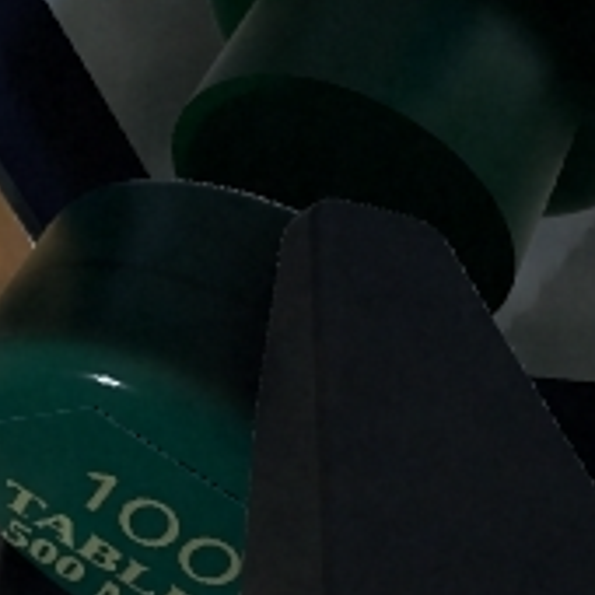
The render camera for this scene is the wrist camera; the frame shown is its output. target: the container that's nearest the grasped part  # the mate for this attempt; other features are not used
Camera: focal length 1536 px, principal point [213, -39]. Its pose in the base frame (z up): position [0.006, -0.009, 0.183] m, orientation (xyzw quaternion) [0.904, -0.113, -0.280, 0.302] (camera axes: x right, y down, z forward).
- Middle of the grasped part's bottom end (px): [262, 351]
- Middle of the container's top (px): [336, 213]
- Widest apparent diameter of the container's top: 374 px
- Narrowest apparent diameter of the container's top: 220 px
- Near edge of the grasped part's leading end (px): [331, 222]
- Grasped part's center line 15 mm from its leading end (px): [181, 511]
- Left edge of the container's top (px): [173, 123]
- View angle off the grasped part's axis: 59°
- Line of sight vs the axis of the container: 54°
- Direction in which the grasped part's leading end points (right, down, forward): [0.42, -0.61, 0.67]
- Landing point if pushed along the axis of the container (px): [324, 235]
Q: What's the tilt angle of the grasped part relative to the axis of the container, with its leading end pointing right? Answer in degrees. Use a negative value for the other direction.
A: -1
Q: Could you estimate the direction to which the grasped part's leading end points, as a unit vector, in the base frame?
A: [-0.02, 0.00, -1.00]
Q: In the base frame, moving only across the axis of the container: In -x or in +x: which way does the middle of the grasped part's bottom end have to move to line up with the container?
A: +x
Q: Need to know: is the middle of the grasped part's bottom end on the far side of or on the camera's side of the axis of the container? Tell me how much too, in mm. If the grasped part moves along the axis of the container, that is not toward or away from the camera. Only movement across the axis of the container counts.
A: Far side, 3.7 mm
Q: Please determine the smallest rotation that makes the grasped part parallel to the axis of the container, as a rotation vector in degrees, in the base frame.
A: [0, -1, 0]
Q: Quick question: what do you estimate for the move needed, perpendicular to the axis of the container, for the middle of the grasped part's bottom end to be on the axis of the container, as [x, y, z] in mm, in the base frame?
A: [2.3, 2.9, 0.0]
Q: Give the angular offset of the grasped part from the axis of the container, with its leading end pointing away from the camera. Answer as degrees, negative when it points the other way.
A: 1
